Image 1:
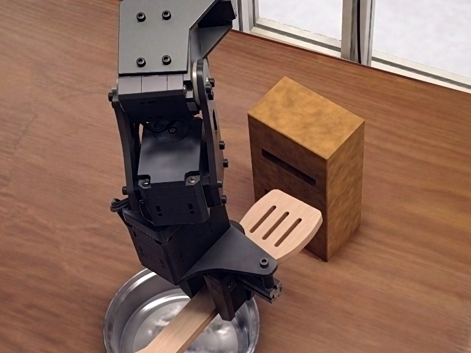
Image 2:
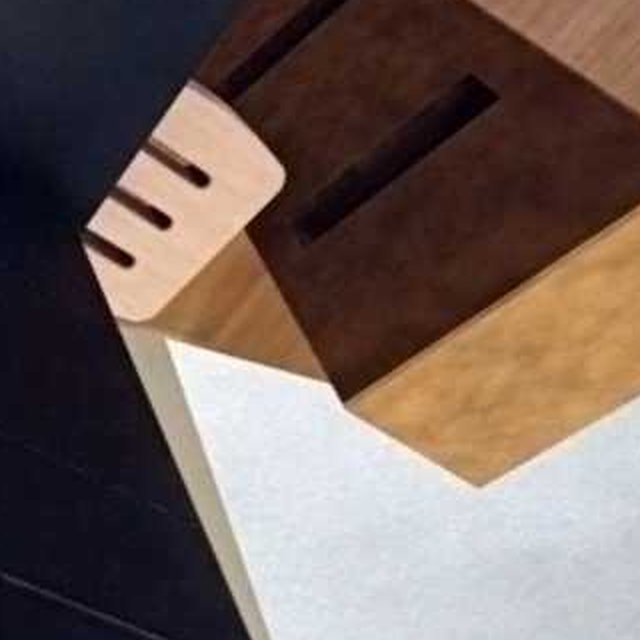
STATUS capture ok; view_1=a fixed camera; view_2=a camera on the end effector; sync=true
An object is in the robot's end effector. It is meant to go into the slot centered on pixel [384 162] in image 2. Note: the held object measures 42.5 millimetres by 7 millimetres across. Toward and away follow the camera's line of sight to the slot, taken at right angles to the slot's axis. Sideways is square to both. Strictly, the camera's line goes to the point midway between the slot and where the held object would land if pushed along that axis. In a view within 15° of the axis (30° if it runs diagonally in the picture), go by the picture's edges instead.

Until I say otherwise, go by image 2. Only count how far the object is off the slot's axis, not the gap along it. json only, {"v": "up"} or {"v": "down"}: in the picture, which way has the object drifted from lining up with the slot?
{"v": "down"}
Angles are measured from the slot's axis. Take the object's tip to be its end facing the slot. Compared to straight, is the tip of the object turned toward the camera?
Yes
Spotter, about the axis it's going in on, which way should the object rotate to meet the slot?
Clockwise
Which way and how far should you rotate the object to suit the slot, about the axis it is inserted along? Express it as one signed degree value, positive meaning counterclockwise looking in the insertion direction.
-7°
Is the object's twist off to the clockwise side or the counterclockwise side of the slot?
counterclockwise
